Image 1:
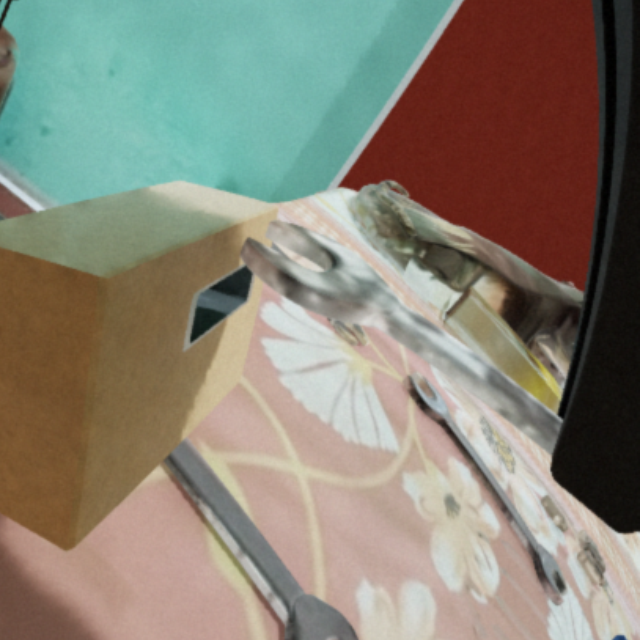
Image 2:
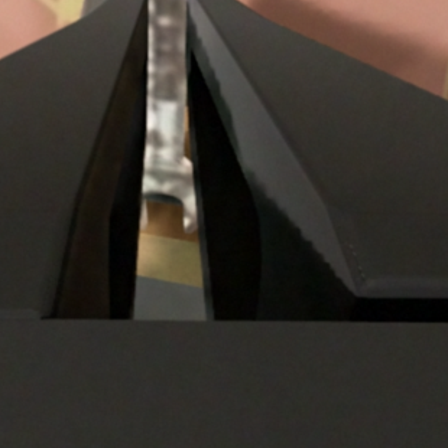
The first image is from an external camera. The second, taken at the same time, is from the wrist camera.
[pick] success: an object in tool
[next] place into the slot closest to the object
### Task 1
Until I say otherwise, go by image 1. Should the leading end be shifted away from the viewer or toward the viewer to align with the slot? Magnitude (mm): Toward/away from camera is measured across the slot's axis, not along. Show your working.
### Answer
Image 1: leading end at [256, 234], slot at [225, 297]
Image 2: leading end at [163, 227], slot at [162, 185]
Let g be the gap along the axis, d the offset away from image 1's camera, and s the offset downward in image 1
s ≈ -9.9 mm
In image 1 it looks 1.5 mm out along the axis: 0.96 g + 0.28 d + 0.02 s = 1.5
In image 2 it looks -1.0 mm across the axis (right is positive): -0.8 d + 0.6 s = -1.0
Solving: g = 3.6 mm, d = -6.2 mm
Answer: 6.2 mm away

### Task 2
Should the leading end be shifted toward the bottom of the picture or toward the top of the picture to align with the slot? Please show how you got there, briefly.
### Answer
Leading end at [256, 234], slot at [225, 297]
Gap along the axis ≈ 3.5 mm
Pushed straight in, it lands at [232, 227]
Its miss has a component of 68.7 px toward the top of the picture
Scale that way ≈ 6.92 px/mm
Offset = 68.7 / 6.92 = 9.9 mm
Answer: Down

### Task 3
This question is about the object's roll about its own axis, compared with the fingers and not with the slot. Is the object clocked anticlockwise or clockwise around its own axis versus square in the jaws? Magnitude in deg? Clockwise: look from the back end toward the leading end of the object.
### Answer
6° clockwise

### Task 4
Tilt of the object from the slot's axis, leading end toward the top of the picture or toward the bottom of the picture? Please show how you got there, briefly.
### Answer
Leading end at [256, 234]
30 mm back along its center line: [448, 354]
If it were straight, that would be at [468, 309]
The difference has a component of 49.3 px toward the bottom of the picture
At about 7.91 px/mm, that's 49.3 / 7.91 = 6.2 mm
Its back end leans asin(6.2 / 30) = 12° that way, so its leading end points toward the top of the picture
Answer: Up

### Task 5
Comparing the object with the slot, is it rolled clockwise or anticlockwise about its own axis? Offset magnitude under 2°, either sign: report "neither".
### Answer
Anticlockwise

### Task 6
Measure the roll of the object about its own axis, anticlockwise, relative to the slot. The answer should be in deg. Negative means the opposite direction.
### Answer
7

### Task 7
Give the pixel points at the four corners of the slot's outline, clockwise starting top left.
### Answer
[198, 294], [255, 259], [247, 300], [188, 345]

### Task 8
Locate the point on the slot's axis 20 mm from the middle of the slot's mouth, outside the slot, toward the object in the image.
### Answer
[353, 343]

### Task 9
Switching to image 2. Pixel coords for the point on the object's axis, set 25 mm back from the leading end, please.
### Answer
[166, 138]

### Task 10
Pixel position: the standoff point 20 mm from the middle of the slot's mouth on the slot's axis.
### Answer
[154, 132]

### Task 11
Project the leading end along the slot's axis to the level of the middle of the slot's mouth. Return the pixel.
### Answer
[165, 235]
